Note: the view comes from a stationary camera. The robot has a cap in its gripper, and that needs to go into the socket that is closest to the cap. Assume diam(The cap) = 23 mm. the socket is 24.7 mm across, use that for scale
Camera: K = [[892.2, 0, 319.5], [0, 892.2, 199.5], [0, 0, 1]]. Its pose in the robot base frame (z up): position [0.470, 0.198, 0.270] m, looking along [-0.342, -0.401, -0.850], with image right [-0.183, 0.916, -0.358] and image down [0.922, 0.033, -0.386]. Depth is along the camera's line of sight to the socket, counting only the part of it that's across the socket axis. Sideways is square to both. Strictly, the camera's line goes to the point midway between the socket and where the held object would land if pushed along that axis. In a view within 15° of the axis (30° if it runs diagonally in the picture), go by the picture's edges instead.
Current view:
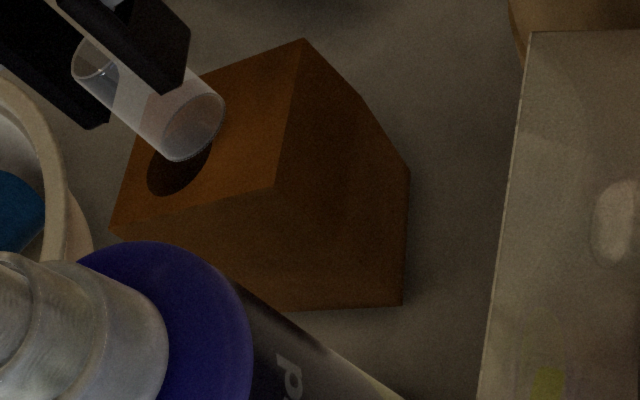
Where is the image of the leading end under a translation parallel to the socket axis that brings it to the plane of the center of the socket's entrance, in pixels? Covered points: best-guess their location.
(198,131)
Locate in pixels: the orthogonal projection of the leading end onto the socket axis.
(173,154)
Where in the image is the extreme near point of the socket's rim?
(198,174)
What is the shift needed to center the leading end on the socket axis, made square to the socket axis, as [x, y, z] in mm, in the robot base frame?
[8.4, -4.2, -0.2]
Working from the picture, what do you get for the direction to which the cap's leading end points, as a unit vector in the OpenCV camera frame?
[0.55, 0.50, 0.67]
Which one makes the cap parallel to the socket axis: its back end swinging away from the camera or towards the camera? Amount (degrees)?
away, 1 deg
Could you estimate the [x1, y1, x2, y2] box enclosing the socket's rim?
[146, 121, 212, 196]
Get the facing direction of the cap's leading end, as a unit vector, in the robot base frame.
[0.13, 0.25, -0.96]
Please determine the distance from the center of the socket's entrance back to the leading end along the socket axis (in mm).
2.2 mm
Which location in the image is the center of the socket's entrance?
(178,158)
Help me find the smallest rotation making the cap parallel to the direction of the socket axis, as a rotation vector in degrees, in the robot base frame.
[2, 1, 0]
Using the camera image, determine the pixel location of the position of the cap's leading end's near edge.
(211,140)
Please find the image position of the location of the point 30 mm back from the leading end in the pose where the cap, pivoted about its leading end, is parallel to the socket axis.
(115,64)
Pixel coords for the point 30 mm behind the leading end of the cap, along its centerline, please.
(118,62)
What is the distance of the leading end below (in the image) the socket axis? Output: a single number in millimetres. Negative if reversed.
-9.4
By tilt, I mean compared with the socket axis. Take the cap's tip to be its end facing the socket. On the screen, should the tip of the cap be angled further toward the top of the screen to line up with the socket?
Yes
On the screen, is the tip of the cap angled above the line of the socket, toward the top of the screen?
No
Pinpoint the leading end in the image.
(192,126)
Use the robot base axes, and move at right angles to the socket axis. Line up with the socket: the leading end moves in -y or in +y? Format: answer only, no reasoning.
-y
